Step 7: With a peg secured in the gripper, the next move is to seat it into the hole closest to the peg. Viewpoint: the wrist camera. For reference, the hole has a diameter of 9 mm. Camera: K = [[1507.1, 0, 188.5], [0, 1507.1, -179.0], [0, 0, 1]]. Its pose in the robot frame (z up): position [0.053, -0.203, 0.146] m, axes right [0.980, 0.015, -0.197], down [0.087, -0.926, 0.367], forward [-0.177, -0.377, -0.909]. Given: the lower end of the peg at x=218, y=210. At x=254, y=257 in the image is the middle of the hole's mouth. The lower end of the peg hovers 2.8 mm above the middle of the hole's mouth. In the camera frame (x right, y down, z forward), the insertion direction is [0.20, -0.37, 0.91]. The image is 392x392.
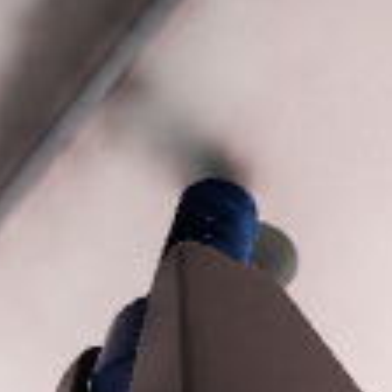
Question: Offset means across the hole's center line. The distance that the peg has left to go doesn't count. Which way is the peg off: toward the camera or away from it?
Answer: Toward the camera, 6.6 mm.

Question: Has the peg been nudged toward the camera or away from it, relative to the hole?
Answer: Toward it

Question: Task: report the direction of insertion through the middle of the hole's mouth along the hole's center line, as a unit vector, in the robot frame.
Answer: [0.00, 0.00, -1.00]

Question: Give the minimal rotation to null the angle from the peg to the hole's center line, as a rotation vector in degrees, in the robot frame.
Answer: [0, 0, 0]

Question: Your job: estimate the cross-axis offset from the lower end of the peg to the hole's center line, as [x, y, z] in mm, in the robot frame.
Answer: [3.4, -7.4, 0.0]

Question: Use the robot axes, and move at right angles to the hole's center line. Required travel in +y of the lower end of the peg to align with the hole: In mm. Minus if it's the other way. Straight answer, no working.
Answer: -7.4

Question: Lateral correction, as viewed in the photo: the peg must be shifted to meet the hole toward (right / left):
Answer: Right

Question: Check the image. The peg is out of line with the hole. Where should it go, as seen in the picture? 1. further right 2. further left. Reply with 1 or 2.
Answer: 1
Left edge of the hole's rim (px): x=211, y=245
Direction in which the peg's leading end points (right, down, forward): [0.19, -0.37, 0.91]
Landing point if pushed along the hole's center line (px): x=223, y=193
